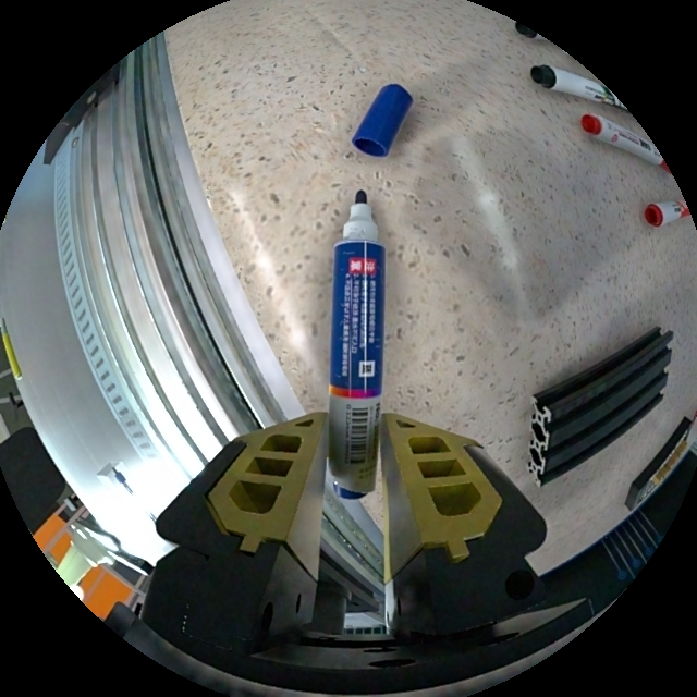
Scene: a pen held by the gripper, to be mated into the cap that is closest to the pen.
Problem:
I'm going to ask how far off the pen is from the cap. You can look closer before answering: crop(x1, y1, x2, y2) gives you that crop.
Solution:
crop(260, 120, 430, 290)
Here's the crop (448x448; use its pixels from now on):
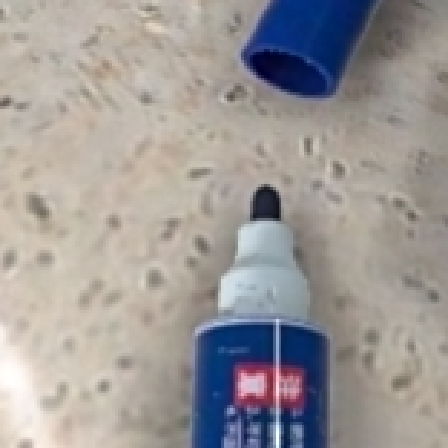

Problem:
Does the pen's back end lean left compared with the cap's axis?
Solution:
No

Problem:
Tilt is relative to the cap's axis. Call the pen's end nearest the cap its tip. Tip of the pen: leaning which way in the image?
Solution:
Left

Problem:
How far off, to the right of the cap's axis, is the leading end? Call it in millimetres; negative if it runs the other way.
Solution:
4.2

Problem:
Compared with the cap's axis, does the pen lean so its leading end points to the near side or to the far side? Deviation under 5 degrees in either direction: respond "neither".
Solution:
Far side

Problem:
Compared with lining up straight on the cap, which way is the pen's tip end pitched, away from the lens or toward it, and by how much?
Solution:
Away from the lens, 15°

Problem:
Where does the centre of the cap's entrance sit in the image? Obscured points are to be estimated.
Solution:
[288, 72]

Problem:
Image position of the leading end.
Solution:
[266, 185]

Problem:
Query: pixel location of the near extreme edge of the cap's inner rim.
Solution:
[295, 55]

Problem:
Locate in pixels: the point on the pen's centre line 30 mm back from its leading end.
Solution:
[262, 378]

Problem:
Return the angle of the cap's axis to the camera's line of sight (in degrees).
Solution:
63 degrees

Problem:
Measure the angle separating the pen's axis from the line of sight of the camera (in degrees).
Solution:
60 degrees

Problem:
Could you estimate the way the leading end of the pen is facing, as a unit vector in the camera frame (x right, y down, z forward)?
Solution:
[0.03, -0.99, -0.10]

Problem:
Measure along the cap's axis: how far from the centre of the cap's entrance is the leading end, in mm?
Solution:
19.6 mm

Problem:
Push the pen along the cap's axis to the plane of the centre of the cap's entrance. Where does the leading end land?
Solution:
[315, 81]

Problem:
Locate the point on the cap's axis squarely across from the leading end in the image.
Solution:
[238, 176]
